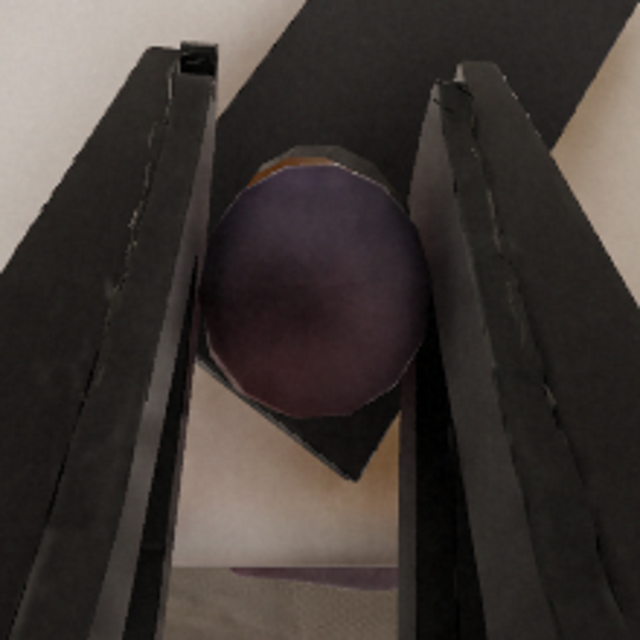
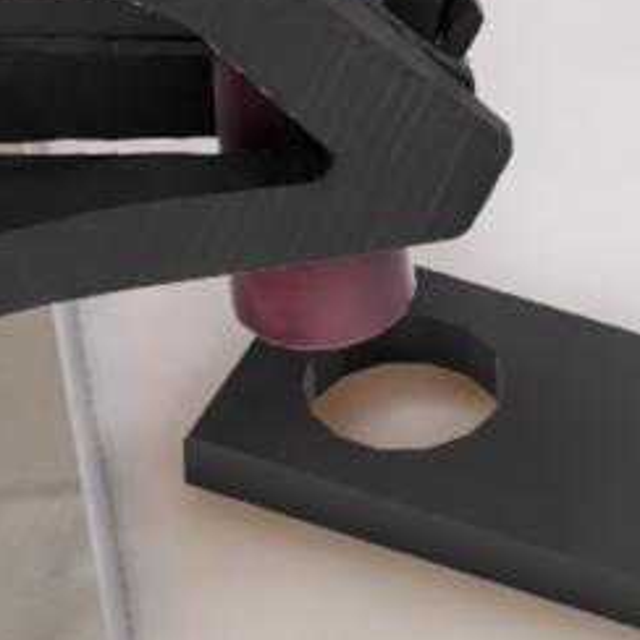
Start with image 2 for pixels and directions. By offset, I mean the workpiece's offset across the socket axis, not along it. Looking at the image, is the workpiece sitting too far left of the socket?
Yes
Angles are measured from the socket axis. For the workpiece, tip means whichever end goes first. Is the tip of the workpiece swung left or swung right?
It's swung right.
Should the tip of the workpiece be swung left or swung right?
It should be swung left.
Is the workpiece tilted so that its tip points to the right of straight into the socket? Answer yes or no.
yes
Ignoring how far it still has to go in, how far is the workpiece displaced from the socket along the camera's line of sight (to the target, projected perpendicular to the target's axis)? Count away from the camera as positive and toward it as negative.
+2.8 mm
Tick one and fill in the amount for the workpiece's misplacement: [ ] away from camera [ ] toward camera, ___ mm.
Away from camera, 2.8 mm
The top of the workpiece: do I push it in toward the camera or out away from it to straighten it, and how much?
In toward the camera, 8 degrees
